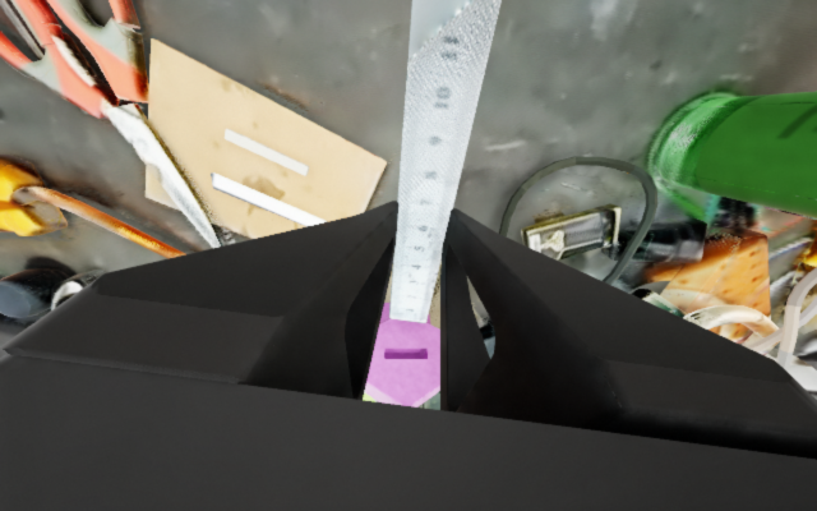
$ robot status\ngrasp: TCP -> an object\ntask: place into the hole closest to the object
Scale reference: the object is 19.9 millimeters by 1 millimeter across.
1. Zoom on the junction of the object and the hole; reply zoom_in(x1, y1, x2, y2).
zoom_in(270, 210, 470, 410)
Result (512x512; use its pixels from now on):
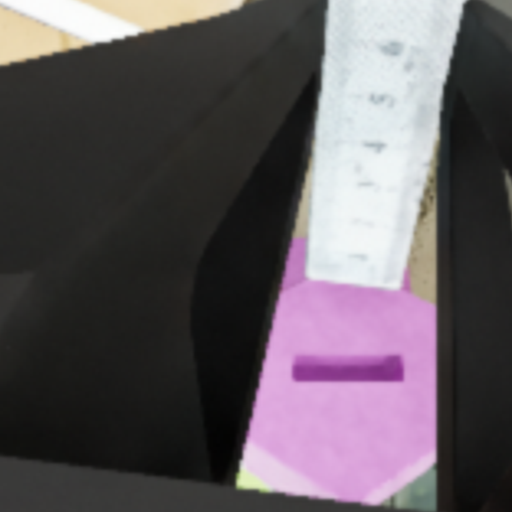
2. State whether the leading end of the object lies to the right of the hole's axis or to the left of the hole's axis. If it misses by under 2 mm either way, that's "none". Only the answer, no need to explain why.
left
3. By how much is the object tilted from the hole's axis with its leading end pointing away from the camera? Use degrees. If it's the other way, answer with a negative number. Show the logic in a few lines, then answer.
Leading end at (351,284)
50 mm back along its center line: (380,100)
If it were straight, that would be at (379,137)
The difference has a component of 39.2 px further from the camera
At about 5.12 px/mm, that's 39.2 / 5.12 = 7.7 mm
Its tail end leans asin(7.7 / 50) = 9° that way, so its leading end points nearer to the camera
=> -9
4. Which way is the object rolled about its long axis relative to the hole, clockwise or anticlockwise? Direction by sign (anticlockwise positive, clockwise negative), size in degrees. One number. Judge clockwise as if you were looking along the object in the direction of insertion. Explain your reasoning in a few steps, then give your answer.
Across its leading end, its midline runs from (305,279) to (398,290)
Matched to the hole, that would run from (305,283) to (397,285)
So it's rolled about 7° clockwise
=> -7
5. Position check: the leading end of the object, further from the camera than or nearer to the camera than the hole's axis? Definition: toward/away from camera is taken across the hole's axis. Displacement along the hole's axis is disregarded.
further
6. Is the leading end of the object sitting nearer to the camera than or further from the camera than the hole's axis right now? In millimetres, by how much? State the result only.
9.3 mm further
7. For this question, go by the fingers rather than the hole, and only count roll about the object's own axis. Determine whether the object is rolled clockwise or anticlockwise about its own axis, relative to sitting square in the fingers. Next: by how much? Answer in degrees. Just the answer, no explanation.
1 deg anticlockwise
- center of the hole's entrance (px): (348,367)
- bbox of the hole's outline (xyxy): [291, 354, 404, 381]
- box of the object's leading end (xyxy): [305, 277, 398, 292]
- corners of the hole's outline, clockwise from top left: (292,354), (402,354), (404,381), (291,381)
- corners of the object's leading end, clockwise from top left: (305,277), (398,287), (398,292), (305,281)
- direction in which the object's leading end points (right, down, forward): [-0.09, 0.74, 0.66]
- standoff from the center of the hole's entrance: 22.3 mm
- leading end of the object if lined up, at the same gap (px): (357,330)
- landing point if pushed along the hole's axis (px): (344,325)
